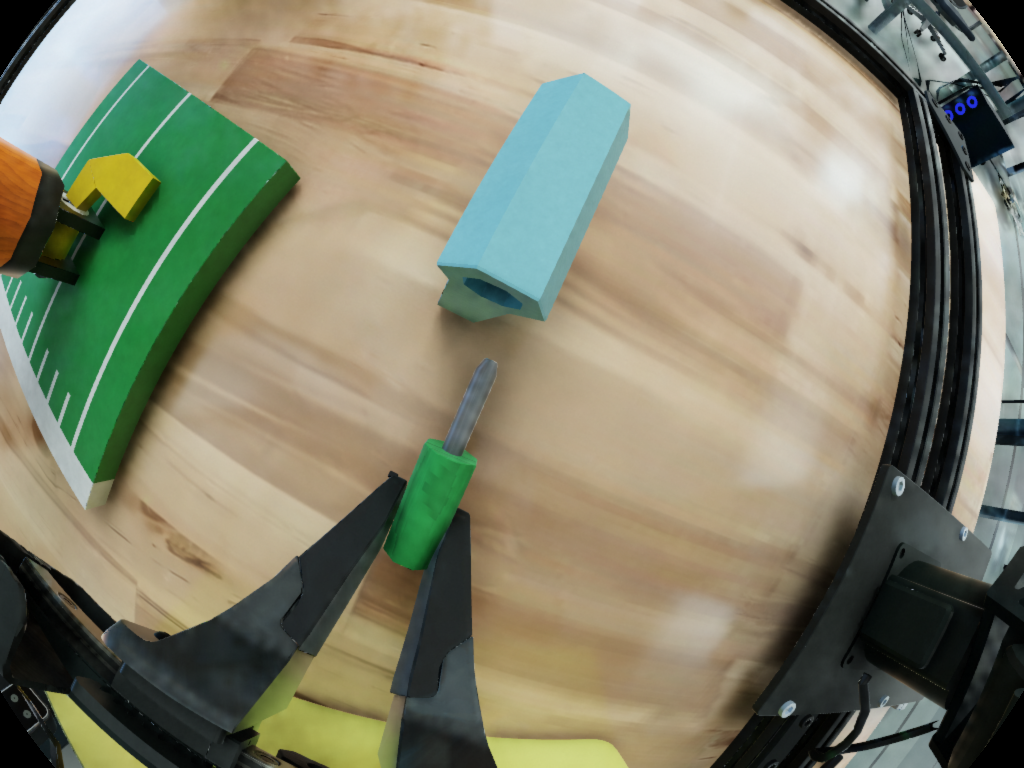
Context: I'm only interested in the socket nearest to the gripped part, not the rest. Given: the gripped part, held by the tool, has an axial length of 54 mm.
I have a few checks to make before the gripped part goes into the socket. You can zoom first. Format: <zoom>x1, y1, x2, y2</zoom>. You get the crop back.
<zoom>250, 190, 660, 600</zoom>
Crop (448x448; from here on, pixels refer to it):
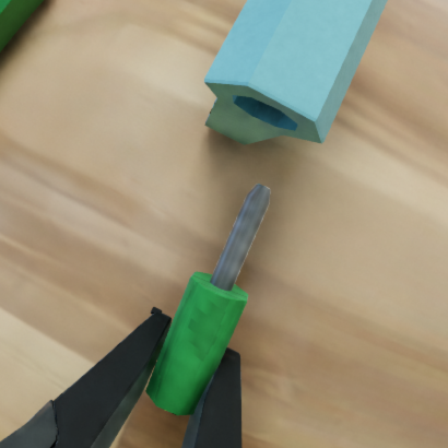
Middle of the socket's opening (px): (264, 113)
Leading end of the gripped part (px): (263, 185)
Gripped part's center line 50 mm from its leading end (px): (178, 385)
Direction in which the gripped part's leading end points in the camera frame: [0.41, -0.91, -0.06]
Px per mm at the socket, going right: 5.1
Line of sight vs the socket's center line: 76°
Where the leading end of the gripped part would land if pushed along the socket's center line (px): (288, 133)
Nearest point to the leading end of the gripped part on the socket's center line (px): (237, 169)
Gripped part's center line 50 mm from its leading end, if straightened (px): (170, 394)
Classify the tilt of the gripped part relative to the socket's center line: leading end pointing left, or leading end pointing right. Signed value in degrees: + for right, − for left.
-1
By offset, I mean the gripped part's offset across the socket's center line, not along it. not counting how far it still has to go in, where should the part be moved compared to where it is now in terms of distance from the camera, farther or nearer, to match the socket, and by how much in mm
nearer, 7.4 mm
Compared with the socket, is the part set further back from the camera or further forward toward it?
Further back
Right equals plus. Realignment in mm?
-6.1 mm
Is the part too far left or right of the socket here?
right
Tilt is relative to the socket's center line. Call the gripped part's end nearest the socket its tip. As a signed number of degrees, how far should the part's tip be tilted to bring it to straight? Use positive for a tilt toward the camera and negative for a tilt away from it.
-7°
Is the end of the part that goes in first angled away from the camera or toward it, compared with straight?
toward
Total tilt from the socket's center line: 7°
